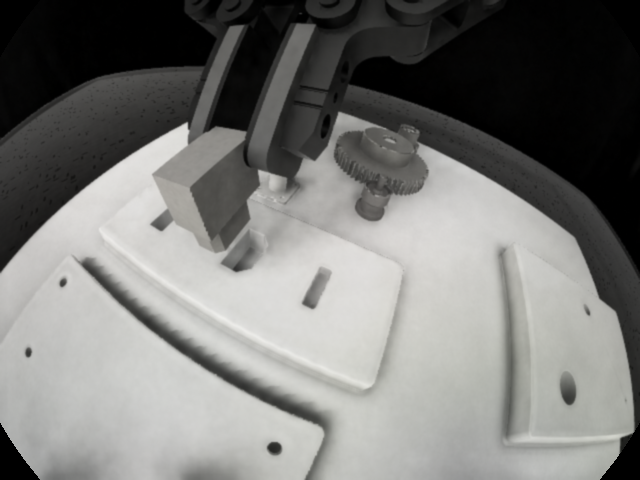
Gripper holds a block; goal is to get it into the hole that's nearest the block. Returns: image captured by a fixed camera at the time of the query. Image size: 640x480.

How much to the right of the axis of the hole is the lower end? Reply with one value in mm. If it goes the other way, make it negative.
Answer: -5.9

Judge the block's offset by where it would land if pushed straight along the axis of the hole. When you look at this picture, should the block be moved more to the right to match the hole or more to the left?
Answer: right

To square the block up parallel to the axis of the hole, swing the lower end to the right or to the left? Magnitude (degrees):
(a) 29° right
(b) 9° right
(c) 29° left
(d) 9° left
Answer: d

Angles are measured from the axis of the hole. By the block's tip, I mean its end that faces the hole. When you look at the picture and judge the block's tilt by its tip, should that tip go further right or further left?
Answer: The tip should go further left.

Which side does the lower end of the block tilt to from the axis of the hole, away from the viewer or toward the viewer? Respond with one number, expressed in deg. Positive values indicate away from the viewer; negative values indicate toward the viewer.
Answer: 1

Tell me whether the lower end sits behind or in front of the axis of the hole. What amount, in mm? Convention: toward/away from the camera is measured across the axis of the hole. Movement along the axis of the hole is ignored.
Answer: In front, 4.9 mm

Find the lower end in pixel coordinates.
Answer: [227, 229]

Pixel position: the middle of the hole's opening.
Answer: [247, 250]

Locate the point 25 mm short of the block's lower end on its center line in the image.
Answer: [204, 154]

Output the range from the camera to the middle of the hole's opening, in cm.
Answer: 8.9 cm

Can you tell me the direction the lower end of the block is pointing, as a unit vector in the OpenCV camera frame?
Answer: [-0.05, 0.61, 0.79]

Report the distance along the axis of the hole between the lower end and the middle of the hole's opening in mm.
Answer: 16.7 mm

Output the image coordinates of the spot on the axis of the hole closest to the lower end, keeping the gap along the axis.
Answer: [246, 215]

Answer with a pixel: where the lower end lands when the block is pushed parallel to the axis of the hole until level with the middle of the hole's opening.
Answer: [231, 263]
